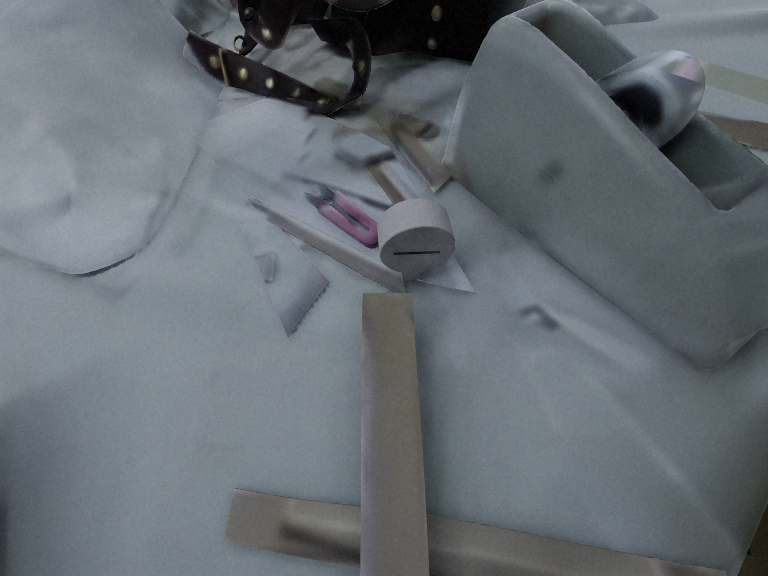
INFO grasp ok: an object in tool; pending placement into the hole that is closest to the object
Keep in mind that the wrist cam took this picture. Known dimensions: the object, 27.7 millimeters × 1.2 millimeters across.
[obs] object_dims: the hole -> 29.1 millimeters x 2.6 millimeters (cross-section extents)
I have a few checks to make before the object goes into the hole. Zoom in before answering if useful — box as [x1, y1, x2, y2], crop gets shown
[190, 190, 560, 560]
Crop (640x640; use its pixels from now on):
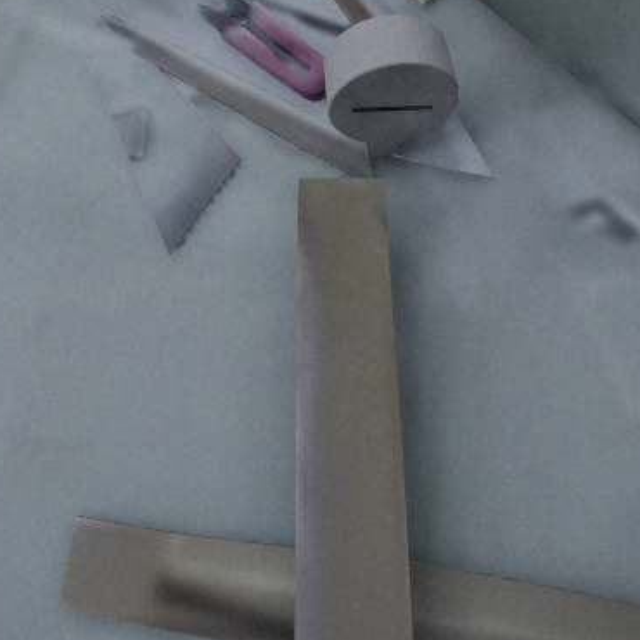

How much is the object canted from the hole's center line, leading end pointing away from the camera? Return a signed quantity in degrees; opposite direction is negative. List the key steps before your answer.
If it were straight, the object would be seen about 62° from end-on
It's seen about 66° from end-on
Its back end leans 66 - 62 = 4° further from the camera, so its leading end points nearer to the camera
So: -4

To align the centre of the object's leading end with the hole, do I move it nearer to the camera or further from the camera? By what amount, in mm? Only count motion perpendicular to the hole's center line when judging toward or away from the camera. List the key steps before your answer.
Leading end at (342, 177), hole at (393, 108)
Gap along the axis ≈ 26.5 mm
Pushed straight in, it lands at (335, 109)
Its miss has a component of 7.7 px nearer to the camera
Scale that way ≈ 1.7 px/mm
Offset = 7.7 / 1.7 = 4.5 mm
So: 4.5 mm further
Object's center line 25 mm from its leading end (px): (344, 255)
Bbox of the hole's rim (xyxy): [351, 105, 434, 112]
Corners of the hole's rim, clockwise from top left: (352, 108), (434, 105), (433, 109), (351, 112)
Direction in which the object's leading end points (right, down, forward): [-0.02, -0.91, 0.42]
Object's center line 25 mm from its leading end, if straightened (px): (349, 253)
